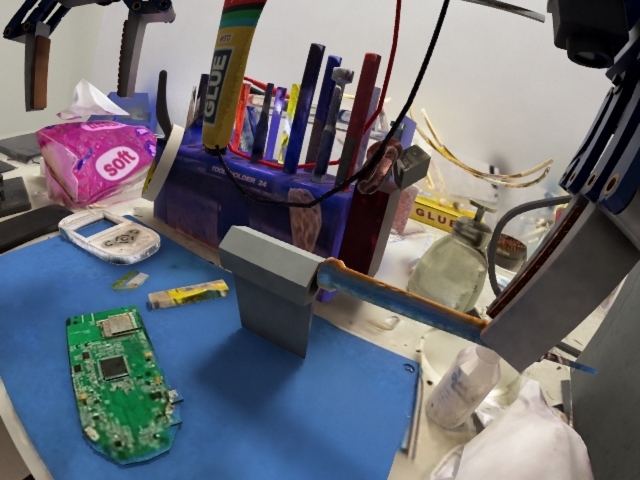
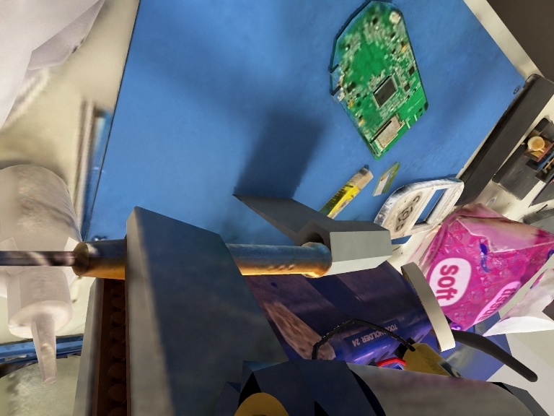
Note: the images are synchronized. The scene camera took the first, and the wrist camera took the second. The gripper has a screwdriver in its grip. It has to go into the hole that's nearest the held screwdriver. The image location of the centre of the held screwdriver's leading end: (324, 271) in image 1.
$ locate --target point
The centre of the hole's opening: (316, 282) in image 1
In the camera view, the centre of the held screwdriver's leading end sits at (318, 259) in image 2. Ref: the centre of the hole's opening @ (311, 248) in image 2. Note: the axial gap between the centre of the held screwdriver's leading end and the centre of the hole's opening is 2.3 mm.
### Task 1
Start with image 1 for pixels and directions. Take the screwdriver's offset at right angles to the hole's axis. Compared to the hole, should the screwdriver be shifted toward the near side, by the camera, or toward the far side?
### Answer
Toward the far side, 3.6 mm.
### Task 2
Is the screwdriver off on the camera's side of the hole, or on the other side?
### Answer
the camera's side
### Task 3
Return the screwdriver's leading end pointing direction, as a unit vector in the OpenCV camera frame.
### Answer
[-0.81, -0.28, 0.52]
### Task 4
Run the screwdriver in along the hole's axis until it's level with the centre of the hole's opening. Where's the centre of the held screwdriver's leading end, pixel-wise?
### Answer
(319, 269)
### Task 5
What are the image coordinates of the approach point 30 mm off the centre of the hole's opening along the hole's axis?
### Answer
(375, 307)
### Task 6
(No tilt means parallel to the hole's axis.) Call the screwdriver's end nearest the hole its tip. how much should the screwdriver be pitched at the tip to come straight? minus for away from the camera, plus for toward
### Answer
+14°
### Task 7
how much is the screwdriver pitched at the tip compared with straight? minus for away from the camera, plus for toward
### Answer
-14°
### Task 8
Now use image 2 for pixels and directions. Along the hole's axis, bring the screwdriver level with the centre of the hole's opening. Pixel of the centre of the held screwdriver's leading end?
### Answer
(321, 259)
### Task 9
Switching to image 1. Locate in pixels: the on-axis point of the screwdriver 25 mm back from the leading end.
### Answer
(372, 290)
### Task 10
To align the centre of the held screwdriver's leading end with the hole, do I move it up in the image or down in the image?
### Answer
Down
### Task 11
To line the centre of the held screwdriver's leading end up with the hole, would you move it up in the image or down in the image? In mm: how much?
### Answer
6.3 mm down
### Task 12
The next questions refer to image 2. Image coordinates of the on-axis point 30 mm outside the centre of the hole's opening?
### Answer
(261, 252)
